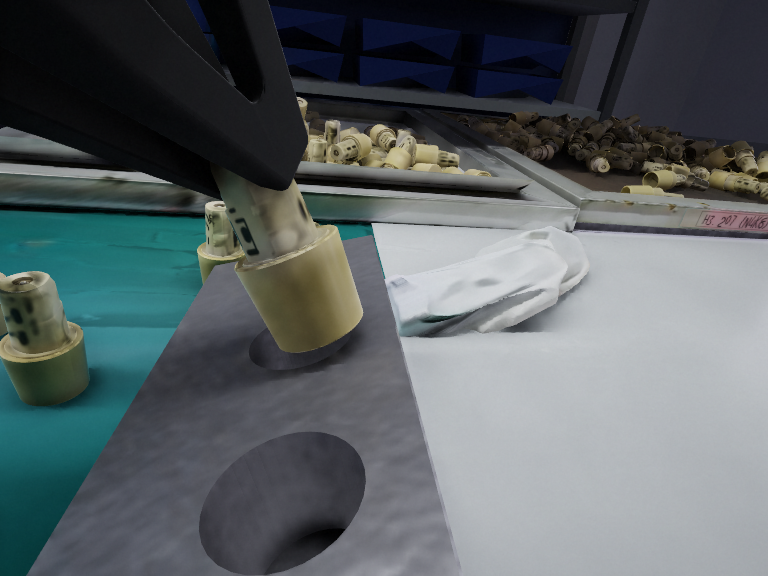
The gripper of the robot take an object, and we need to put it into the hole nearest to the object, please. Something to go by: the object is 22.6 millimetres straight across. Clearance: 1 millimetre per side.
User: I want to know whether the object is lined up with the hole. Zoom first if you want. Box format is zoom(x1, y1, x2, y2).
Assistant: zoom(200, 170, 490, 460)
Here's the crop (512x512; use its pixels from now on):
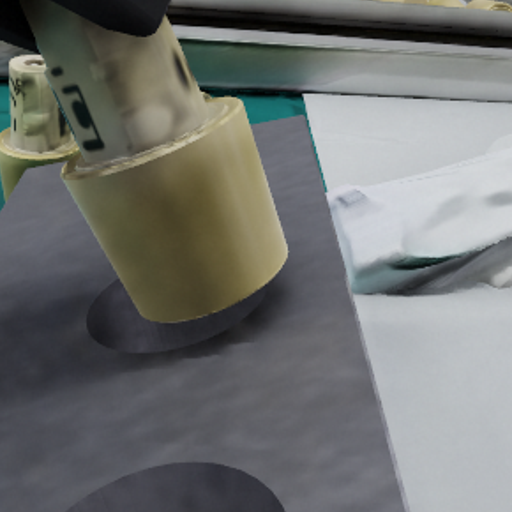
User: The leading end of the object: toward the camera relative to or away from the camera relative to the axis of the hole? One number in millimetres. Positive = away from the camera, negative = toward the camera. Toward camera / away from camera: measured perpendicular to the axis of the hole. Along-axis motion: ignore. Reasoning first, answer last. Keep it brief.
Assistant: Leading end at (214, 278), hole at (178, 295)
Gap along the axis ≈ 4.1 mm
Pushed straight in, it lands at (221, 306)
Its miss has a component of 22.4 px toward the camera
Scale that way ≈ 3.88 px/mm
Offset = 22.4 / 3.88 = 5.8 mm
Answer: -5.8
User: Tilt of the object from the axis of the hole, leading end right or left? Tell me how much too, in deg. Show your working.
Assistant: Leading end at (214, 278)
30 mm back along its center line: (113, 47)
If it were straight, that would be at (151, 41)
The difference has a component of 37.6 px left
At about 9.31 px/mm, that's 37.6 / 9.31 = 4.0 mm
Its tail end leans asin(4.0 / 30) = 8° that way, so its leading end points right
Answer: right, 8 degrees
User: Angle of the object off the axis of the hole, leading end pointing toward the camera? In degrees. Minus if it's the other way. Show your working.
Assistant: If it were straight, the object would be seen about 62° from end-on
It's seen about 68° from end-on
Its tail end leans 68 - 62 = 6° away from the camera, so its leading end points toward the camera
Answer: 6
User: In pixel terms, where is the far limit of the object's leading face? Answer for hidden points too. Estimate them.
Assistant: (206, 252)
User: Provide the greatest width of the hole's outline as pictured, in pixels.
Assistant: 189 px
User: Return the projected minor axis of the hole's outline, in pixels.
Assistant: 92 px
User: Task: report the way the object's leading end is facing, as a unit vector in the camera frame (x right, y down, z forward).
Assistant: [0.32, 0.88, 0.34]
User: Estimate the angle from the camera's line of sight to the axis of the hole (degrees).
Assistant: 61 degrees
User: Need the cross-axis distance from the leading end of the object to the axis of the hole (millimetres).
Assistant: 7.5 mm
